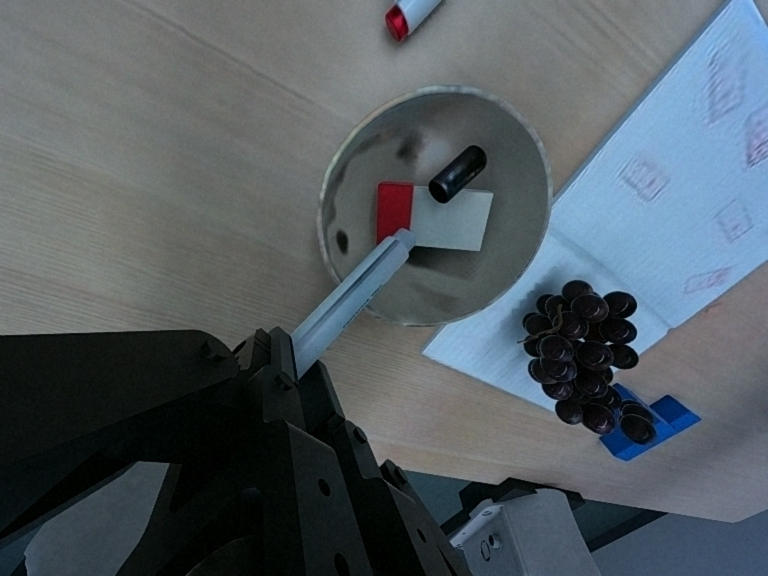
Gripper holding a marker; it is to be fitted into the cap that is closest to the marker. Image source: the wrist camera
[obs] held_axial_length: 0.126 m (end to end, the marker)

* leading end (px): (413, 230)
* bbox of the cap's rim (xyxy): [428, 182, 446, 202]
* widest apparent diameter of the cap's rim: 24 px
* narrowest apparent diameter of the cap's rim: 13 px
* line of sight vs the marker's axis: 57°
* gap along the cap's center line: 25.0 mm
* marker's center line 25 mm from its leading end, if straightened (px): (378, 263)
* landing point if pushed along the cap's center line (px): (446, 200)

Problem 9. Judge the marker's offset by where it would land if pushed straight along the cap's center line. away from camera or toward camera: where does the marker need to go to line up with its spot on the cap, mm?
away from camera, 2.1 mm

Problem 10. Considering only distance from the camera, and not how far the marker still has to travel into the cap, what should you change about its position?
Move it farther from the camera

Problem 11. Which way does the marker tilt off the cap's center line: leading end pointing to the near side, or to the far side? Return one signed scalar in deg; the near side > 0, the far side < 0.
-12

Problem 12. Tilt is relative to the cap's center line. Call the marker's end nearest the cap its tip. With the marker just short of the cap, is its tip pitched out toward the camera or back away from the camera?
Back away from the camera

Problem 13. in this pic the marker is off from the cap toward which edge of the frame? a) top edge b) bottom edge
b

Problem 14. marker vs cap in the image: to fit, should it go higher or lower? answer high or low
high
